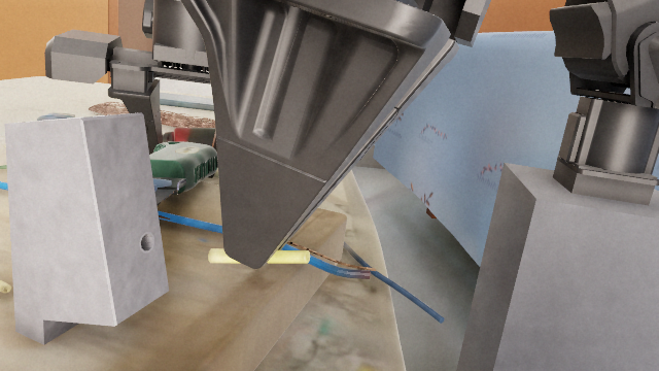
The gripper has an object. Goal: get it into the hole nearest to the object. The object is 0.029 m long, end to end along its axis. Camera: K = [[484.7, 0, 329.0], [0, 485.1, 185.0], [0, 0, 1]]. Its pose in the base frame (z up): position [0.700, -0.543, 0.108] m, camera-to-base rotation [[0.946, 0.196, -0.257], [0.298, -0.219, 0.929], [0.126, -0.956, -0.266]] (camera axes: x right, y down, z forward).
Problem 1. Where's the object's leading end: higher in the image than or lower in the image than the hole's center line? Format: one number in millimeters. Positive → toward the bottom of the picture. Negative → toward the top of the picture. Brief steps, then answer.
Leading end at (212, 255), hole at (147, 242)
Gap along the axis ≈ 17.0 mm
Pushed straight in, it lands at (160, 253)
Its miss has a component of 11.0 px toward the bottom of the picture
Scale that way ≈ 3.57 px/mm
Offset = 11.0 / 3.57 = 3.1 mm
Final answer: +3.1

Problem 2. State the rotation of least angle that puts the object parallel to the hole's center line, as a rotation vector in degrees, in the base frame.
[0, 1, 0]

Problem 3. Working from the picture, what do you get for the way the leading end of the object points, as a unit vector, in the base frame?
[-0.97, -0.01, -0.23]

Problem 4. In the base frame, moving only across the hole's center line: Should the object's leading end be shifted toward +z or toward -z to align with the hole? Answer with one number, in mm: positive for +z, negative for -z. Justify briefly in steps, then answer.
Move toward the bottom of the picture ≈ -3.1 mm, along [0.20, -0.35, -0.91]
Move away from the viewer ≈ -6.2 mm, along [0.08, 0.94, -0.35]
z: -3.1 × -0.91 + -6.2 × -0.35 = 5.0 mm
Final answer: +5.0

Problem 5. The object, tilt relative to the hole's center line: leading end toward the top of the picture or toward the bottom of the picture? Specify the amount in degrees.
down, 1 degree

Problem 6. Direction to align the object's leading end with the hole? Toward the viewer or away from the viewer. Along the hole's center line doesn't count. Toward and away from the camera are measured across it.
toward
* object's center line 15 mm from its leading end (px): (260, 256)
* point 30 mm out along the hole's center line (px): (243, 244)
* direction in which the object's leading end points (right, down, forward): [-0.95, 0.03, 0.31]
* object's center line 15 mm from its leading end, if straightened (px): (260, 257)
